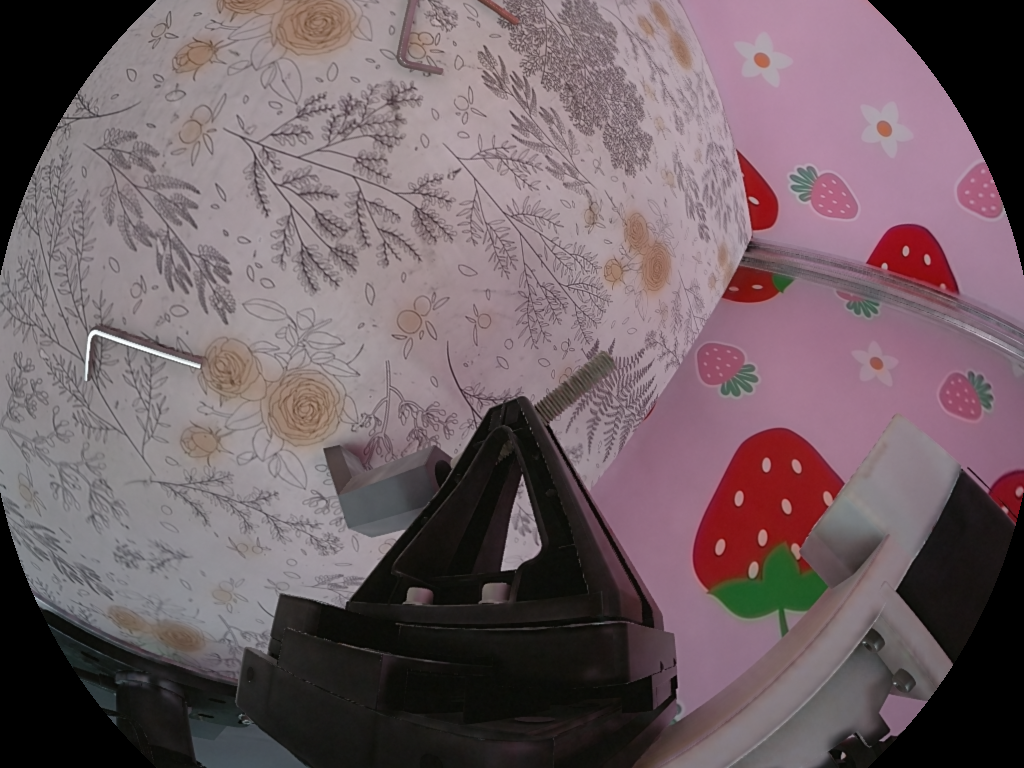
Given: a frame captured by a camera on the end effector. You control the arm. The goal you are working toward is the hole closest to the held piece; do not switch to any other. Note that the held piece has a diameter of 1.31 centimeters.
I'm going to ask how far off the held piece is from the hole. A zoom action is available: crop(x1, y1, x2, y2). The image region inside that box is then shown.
crop(340, 340, 570, 570)
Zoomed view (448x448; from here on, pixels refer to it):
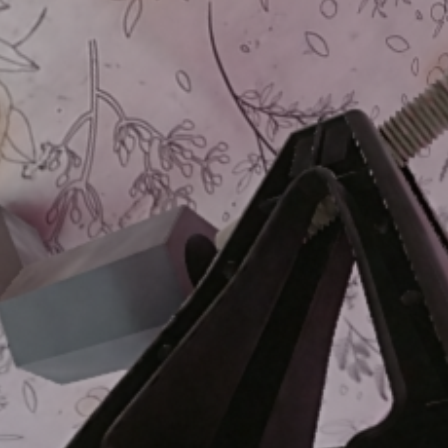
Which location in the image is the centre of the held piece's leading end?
[238, 265]
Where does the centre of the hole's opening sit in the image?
[208, 271]
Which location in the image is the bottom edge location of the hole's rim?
[222, 309]
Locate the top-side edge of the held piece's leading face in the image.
[215, 234]
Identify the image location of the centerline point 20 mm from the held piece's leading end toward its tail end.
[328, 195]
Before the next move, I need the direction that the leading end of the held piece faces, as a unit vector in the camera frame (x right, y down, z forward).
[-0.78, 0.63, 0.03]
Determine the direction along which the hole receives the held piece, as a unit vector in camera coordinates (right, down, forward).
[-0.89, 0.39, 0.23]
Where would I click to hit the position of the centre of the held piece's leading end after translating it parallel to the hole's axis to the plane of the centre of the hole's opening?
[187, 282]
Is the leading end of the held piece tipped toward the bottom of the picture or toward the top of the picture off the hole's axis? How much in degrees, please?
17.0° down
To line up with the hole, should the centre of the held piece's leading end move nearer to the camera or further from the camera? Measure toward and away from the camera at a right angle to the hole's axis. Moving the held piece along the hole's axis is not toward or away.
further
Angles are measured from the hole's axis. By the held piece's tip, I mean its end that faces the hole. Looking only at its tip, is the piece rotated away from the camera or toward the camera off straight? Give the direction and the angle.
Toward the camera, 8.4°
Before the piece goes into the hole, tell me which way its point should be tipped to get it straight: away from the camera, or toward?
Away
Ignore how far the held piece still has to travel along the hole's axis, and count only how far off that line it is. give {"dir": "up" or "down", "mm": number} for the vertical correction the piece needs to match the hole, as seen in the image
{"dir": "up", "mm": 1}
